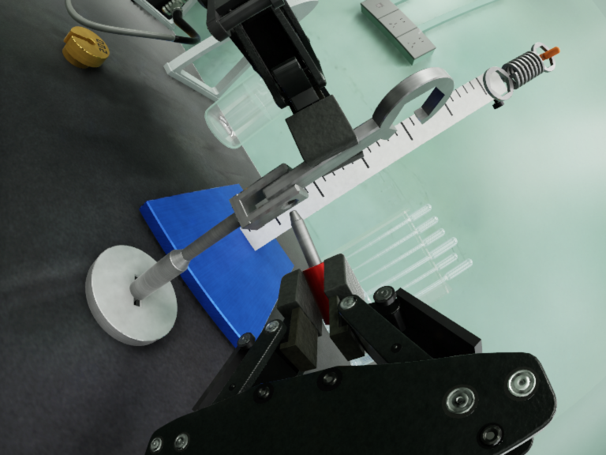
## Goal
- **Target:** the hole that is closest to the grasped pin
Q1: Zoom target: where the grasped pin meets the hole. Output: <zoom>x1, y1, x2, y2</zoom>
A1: <zoom>260, 160, 380, 280</zoom>
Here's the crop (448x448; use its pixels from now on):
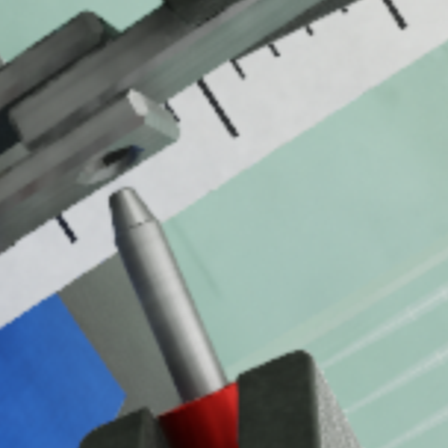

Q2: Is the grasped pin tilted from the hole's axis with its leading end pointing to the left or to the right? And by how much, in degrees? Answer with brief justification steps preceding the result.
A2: Leading end at [119, 191]
20 mm back along its center line: [199, 377]
If it were straight, that would be at [213, 370]
The difference has a component of 15.9 px to the left
At about 10.34 px/mm, that's 15.9 / 10.34 = 1.5 mm
Its tail end leans asin(1.5 / 20) = 4° that way, so its leading end points to the right
So: right, 4°

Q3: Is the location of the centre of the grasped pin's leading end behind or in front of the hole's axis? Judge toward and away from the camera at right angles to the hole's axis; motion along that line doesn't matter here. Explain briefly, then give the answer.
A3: Leading end at [119, 191], hole at [109, 164]
Gap along the axis ≈ 2.2 mm
Pushed straight in, it lands at [110, 172]
Its miss has a component of 7.6 px away from the viewer
Scale that way ≈ 3.04 px/mm
Offset = 7.6 / 3.04 = 2.5 mm
So: behind

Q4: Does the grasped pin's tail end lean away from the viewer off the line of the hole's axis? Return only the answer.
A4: yes

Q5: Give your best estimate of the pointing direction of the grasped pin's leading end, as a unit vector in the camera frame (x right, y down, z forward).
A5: [-0.39, -0.91, 0.12]

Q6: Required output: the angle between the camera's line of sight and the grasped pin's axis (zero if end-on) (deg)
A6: 79°

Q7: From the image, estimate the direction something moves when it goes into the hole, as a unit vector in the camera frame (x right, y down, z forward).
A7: [-0.46, -0.87, 0.21]

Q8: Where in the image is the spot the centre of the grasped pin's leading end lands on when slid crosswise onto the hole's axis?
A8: [119, 183]

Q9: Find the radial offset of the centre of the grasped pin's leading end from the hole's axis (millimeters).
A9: 2.5 mm
